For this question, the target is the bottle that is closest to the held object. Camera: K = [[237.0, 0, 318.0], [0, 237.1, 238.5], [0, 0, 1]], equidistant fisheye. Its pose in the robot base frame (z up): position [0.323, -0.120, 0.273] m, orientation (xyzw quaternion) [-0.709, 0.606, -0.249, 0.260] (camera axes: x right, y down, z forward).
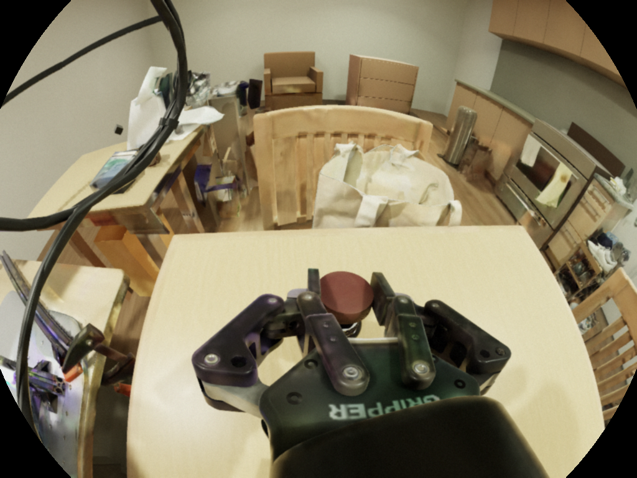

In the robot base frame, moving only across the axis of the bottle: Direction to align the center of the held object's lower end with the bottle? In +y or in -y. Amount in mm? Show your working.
Move right ≈ 0.3 mm, along [-0.15, -0.99, 0.00]
Move away from the camera ≈ 7.8 mm, along [0.99, -0.15, 0.00]
y: 0.3 × -0.99 + 7.8 × -0.15 = -1.5 mm
So: -y, 1.5 mm
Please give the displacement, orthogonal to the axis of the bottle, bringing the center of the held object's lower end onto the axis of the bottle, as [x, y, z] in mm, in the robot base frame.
[7.7, -1.4, 0.0]
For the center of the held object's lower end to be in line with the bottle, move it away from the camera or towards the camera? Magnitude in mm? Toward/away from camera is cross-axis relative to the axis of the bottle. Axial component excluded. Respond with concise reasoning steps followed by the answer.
Lower end at (342, 300), bottle at (340, 312)
Gap along the axis ≈ 36.2 mm
Pushed straight on, it lands at (337, 320)
Its miss has a component of 8.3 px towards the camera
Scale that way ≈ 1.06 px/mm
Offset = 8.3 / 1.06 = 7.8 mm
So: Away, 7.8 mm
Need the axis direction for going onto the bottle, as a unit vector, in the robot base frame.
[0.00, 0.00, -1.00]
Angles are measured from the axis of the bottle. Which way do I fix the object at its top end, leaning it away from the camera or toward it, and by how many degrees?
Toward the camera, 14°
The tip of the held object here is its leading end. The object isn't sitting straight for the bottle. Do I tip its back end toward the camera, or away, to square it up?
Toward
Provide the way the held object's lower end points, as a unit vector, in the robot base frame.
[-0.24, 0.03, -0.97]
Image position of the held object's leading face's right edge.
(371, 307)
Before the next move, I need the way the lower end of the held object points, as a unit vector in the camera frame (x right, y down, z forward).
[-0.10, 0.82, 0.56]
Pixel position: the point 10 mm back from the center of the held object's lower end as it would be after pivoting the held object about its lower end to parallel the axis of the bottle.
(344, 293)
